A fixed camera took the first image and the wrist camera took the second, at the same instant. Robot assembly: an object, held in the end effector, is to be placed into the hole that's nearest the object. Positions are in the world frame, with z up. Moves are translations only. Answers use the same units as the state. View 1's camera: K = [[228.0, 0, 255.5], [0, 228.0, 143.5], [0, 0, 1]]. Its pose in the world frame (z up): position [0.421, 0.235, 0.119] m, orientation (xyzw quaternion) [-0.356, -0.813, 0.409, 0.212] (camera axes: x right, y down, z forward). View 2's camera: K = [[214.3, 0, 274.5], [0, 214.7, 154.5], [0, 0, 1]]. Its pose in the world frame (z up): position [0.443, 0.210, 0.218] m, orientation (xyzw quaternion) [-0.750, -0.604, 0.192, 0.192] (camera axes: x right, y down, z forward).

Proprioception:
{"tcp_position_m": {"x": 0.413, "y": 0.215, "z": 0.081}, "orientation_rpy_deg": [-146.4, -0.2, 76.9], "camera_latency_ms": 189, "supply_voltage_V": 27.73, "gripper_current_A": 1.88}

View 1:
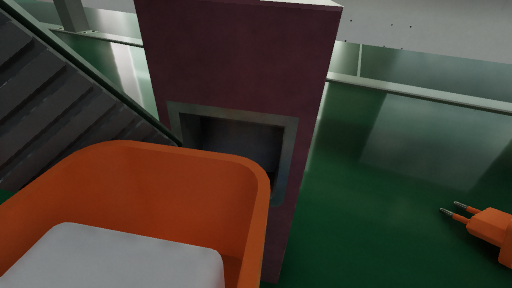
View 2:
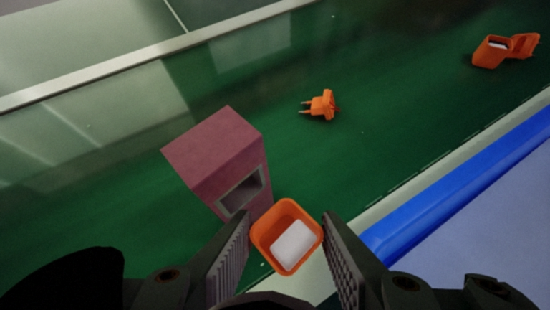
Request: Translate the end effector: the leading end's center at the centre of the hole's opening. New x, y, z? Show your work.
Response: Now at {"x": 0.413, "y": 0.215, "z": 0.081}
Move by {"x": -0.026, "y": -0.015, "z": -0.011}
x: 0.413 - 0.026 = 0.387
y: 0.215 - 0.015 = 0.200
z: 0.081 - 0.011 = 0.070
Final answer: {"x": 0.387, "y": 0.200, "z": 0.070}
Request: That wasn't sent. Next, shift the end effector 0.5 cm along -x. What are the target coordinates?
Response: {"x": 0.408, "y": 0.215, "z": 0.081}
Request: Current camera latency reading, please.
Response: 189 ms
